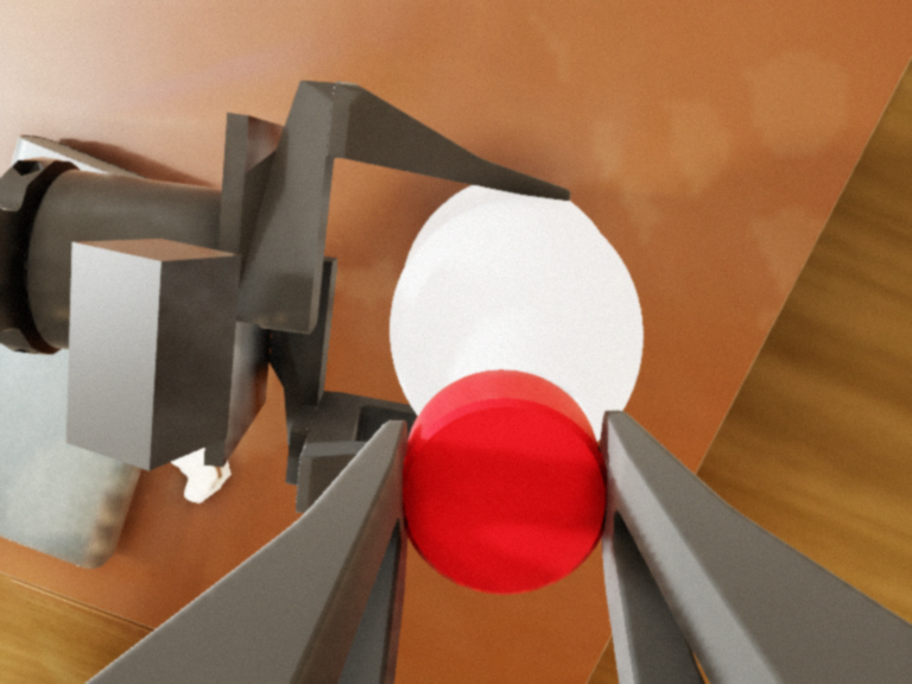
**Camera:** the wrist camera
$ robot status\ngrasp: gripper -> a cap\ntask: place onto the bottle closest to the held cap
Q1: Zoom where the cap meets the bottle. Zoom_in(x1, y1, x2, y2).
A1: zoom_in(360, 280, 700, 620)
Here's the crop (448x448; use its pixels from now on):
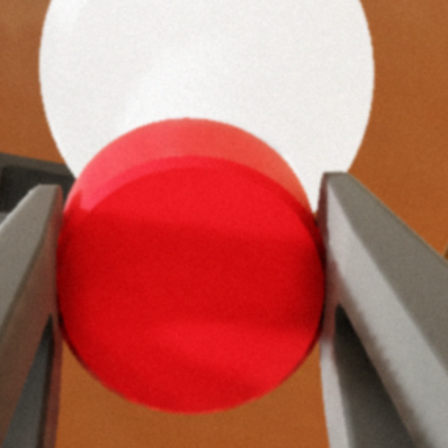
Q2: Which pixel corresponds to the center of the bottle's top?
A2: (225, 205)
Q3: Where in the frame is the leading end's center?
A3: (187, 238)
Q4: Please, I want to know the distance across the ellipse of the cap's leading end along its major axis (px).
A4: 253 px
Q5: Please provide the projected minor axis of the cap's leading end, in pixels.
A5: 235 px
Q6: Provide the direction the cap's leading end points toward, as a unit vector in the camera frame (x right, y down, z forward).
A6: [0.03, -0.23, 0.97]
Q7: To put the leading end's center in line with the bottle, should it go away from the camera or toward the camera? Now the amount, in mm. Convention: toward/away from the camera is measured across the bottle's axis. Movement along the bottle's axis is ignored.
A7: away, 1.9 mm
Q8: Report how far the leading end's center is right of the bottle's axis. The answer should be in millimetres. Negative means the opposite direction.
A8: -5.4
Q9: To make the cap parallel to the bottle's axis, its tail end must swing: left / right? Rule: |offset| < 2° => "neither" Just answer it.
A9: neither
